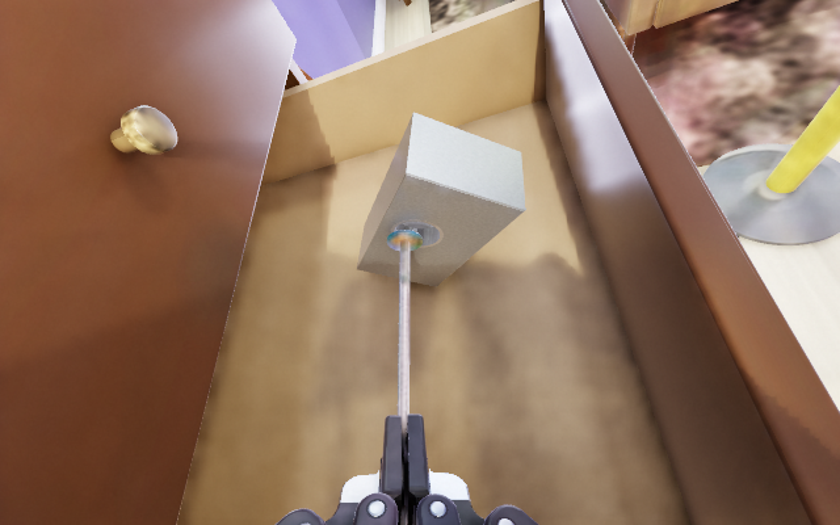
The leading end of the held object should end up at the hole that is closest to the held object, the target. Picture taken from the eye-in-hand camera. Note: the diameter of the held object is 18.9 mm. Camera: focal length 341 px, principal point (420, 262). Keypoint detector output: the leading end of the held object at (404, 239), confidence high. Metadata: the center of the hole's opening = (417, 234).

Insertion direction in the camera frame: [0.07, -0.89, 0.45]
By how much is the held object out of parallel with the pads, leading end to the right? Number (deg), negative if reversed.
-1
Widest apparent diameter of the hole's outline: 46 px
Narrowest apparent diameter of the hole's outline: 24 px
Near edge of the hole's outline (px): (418, 221)
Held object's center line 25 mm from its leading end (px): (404, 283)
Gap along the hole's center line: 3.5 mm
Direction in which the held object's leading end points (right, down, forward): [-0.01, -0.88, 0.47]
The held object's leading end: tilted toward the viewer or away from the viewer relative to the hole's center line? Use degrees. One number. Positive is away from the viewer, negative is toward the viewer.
2
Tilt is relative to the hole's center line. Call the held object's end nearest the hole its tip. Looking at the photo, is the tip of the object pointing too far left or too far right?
It's pointing too far left.
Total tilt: 5°
